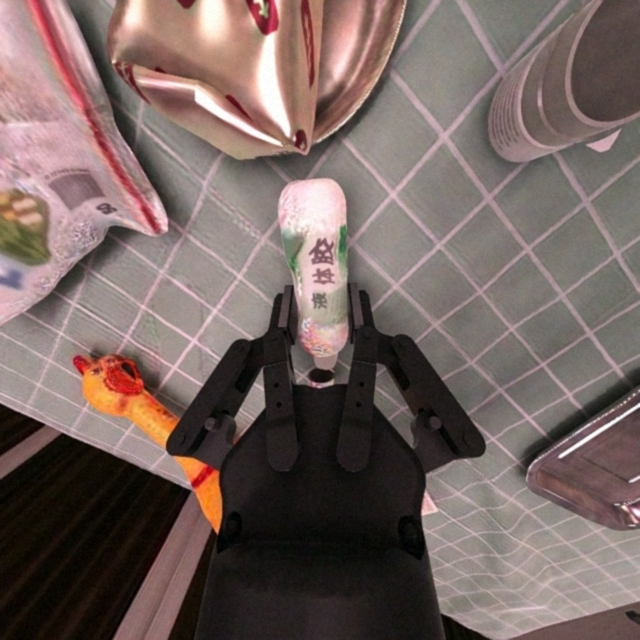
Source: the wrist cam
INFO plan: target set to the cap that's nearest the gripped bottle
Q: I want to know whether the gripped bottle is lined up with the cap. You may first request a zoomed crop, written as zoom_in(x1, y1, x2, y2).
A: zoom_in(280, 270, 410, 400)
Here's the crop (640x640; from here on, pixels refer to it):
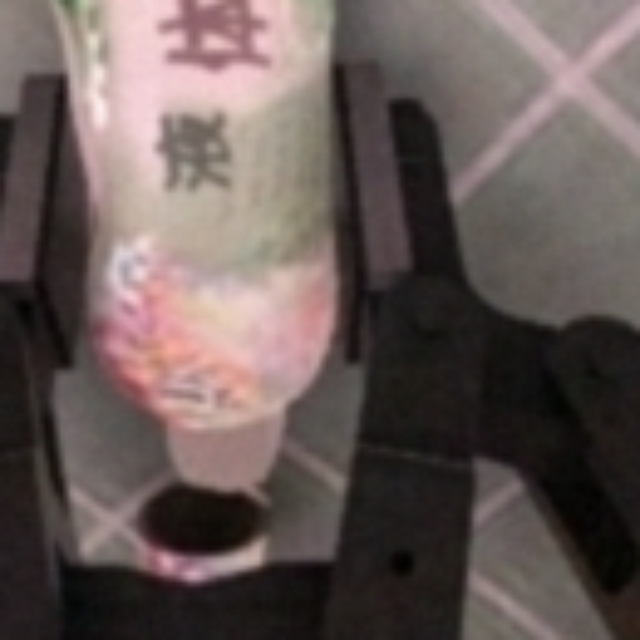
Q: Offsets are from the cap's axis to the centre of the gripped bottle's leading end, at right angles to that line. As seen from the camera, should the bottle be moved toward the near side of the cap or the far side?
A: far
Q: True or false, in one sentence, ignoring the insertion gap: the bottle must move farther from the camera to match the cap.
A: True, it must move farther from the camera.
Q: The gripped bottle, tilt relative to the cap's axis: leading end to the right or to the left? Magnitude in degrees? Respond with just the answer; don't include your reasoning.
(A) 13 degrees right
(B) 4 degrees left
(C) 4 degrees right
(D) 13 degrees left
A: C
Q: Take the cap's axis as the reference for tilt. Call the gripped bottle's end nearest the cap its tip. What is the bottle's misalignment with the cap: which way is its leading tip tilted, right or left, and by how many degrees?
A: Right, 4 degrees
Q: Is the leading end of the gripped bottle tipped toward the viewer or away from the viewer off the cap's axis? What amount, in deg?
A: 4 degrees away
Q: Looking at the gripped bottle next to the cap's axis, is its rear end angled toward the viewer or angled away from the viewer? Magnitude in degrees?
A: 4 degrees toward
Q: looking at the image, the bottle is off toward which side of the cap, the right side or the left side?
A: the right side
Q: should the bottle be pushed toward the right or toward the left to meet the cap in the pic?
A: toward the left
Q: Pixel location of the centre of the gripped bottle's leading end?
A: [228, 454]
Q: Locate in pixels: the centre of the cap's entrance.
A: [203, 516]
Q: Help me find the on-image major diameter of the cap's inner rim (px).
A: 115
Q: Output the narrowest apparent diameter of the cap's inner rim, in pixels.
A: 73
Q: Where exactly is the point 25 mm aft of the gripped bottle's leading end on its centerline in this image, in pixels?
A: [216, 319]
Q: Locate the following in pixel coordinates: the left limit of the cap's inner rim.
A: [145, 517]
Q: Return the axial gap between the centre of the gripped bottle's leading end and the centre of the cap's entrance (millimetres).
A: 14.0
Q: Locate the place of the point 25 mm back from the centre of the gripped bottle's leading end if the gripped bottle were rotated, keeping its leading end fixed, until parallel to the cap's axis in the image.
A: [226, 313]
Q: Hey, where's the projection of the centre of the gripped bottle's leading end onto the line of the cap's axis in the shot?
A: [201, 445]
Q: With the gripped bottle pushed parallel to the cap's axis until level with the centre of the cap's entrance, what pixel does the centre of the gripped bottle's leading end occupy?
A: [229, 526]
